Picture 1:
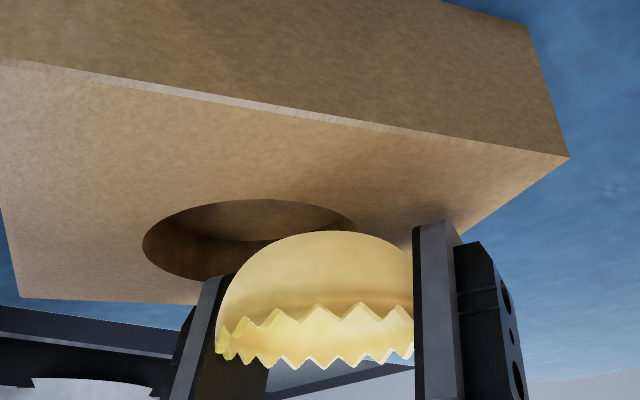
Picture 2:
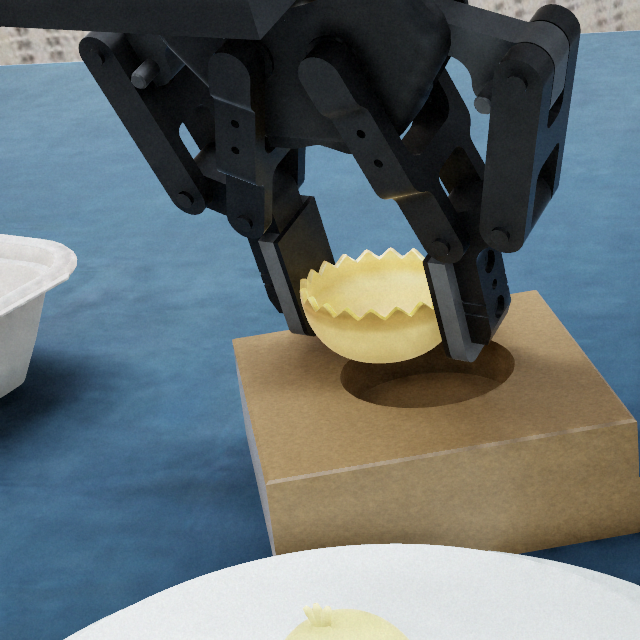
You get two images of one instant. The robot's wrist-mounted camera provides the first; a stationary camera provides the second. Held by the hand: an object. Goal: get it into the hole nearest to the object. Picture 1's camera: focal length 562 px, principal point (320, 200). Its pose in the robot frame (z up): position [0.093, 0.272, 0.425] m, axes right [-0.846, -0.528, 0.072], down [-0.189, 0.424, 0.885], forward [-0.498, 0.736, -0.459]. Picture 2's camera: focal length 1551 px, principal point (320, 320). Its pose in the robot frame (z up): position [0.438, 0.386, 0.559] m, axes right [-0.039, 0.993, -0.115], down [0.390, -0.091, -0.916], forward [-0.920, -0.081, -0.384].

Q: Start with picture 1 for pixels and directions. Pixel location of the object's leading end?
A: (325, 251)
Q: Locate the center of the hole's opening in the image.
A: (255, 249)
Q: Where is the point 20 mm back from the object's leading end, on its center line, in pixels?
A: (330, 342)
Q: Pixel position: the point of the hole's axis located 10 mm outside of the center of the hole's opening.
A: (255, 291)
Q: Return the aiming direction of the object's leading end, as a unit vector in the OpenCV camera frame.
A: [-0.04, -0.89, 0.45]
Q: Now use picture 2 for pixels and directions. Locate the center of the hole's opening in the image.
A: (426, 368)
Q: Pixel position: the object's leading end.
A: (386, 345)
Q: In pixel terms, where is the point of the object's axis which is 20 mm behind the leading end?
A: (381, 282)
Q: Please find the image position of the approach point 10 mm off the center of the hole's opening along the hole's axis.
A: (423, 336)
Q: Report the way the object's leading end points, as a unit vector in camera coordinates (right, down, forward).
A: [0.09, 0.91, 0.40]
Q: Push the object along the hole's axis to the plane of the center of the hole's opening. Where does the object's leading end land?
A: (387, 354)
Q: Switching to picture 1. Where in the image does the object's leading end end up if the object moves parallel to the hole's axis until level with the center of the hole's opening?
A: (324, 239)
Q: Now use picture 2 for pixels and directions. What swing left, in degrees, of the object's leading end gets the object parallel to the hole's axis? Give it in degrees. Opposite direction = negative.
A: -1
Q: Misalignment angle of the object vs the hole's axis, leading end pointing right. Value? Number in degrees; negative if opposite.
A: -1
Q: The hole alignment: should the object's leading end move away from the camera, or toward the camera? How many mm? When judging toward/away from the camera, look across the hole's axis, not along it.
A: Toward, 12.1 mm
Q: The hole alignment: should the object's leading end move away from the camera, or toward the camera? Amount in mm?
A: Toward, 12.1 mm
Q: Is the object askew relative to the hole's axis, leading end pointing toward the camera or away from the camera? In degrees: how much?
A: Away, 1 deg
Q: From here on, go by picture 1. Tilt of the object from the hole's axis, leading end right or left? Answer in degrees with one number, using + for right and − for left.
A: 2
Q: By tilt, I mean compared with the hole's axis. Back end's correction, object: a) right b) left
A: a
